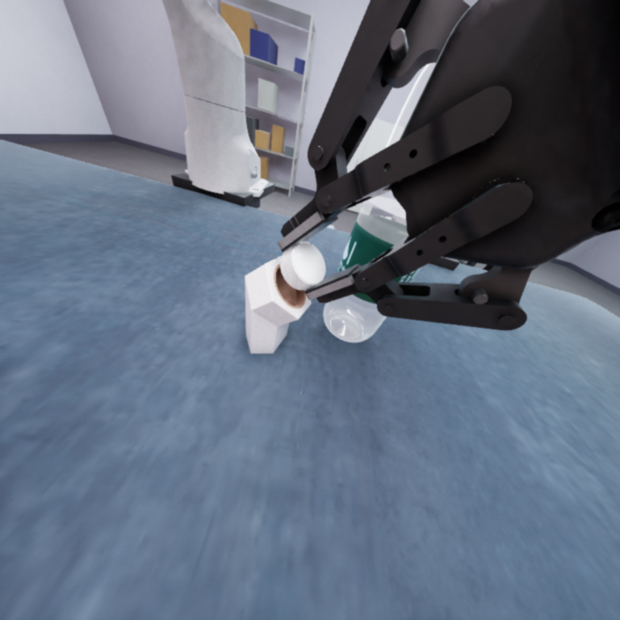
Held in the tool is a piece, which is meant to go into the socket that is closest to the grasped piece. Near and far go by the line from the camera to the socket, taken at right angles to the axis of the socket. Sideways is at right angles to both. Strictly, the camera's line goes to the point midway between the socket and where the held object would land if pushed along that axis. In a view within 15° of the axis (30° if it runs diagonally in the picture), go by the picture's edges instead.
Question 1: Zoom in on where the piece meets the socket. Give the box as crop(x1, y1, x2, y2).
crop(250, 220, 360, 330)
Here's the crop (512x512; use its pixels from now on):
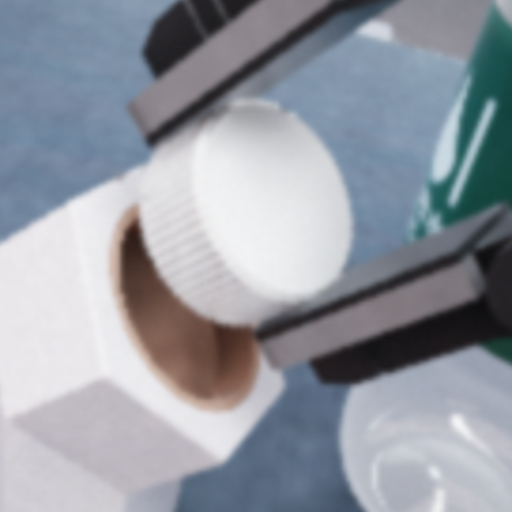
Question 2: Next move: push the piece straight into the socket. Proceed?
No. Tilt the piece's rear end 16° farther from the camera, pivoting on its leading end. Shift the piece 8.6 mm down in the image. Then push it straight in.
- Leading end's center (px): [223, 229]
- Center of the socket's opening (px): [191, 305]
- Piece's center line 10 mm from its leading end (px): [264, 208]
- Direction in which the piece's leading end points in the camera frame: [-0.65, 0.15, 0.74]
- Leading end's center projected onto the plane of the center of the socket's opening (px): [167, 257]
